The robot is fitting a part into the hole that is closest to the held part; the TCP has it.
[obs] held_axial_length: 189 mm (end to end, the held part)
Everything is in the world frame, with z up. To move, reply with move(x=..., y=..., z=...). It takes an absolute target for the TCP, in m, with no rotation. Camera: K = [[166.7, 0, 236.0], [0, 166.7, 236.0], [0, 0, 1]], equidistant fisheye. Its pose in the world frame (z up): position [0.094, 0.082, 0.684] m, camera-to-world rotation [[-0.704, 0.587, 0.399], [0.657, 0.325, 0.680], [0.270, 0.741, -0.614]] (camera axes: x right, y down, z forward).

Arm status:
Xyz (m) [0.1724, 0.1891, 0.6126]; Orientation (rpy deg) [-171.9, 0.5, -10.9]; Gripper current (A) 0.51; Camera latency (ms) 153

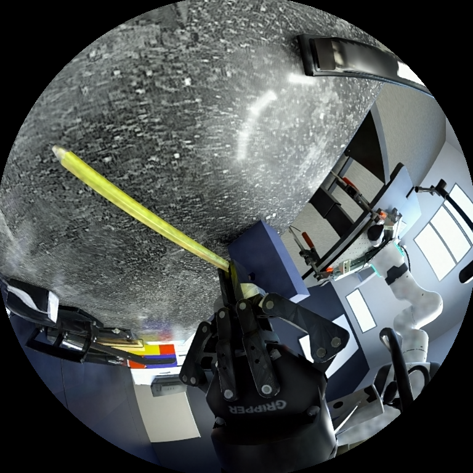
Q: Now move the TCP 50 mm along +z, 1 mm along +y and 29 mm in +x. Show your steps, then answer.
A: Now at [0.1724, 0.1891, 0.6126]
Move by [0.0290, 0.0010, 0.0500]
x: 0.1724 + 0.0290 = 0.2014
y: 0.1891 + 0.0010 = 0.1901
z: 0.6126 + 0.0500 = 0.6626
Final answer: move(x=0.2014, y=0.1901, z=0.6626)
